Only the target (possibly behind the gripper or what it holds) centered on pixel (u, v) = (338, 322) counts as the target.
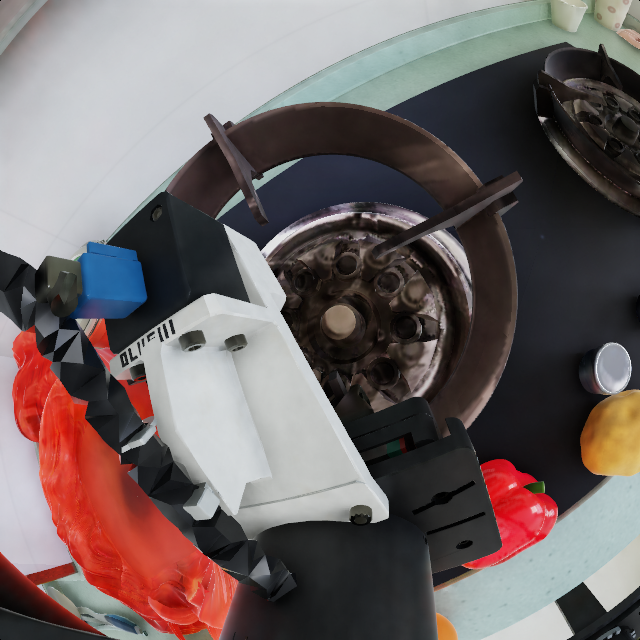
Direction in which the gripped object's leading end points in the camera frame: [0.27, -0.03, 0.96]
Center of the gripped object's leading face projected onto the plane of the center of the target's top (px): (329, 308)
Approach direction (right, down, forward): [0.30, 0.21, 0.93]
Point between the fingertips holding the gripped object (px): (351, 397)
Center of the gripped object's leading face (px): (318, 297)
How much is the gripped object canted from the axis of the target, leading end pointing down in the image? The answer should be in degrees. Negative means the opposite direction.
-14
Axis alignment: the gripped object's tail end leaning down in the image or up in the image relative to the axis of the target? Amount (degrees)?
14° down
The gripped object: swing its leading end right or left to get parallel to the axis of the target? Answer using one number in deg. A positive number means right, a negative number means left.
1
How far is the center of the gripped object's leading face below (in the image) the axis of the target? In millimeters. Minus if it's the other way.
-12
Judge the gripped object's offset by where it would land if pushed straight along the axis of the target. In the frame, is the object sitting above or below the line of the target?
Above
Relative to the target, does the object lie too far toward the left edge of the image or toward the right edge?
It lies too far toward the left edge.
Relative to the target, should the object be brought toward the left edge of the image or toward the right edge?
It should be brought toward the right edge.
